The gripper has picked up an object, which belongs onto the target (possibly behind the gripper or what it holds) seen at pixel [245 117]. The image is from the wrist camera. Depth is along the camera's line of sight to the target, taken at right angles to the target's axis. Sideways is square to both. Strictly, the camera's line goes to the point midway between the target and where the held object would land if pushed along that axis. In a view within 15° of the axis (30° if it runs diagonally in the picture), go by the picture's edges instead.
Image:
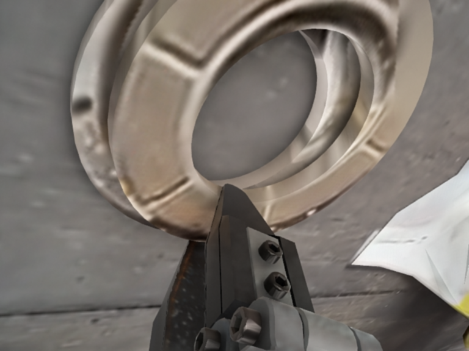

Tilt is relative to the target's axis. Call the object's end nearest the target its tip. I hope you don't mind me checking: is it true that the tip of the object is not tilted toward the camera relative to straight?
No

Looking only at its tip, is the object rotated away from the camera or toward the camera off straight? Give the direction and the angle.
Toward the camera, 3°

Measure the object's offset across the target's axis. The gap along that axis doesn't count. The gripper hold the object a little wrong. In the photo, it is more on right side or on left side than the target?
Right side
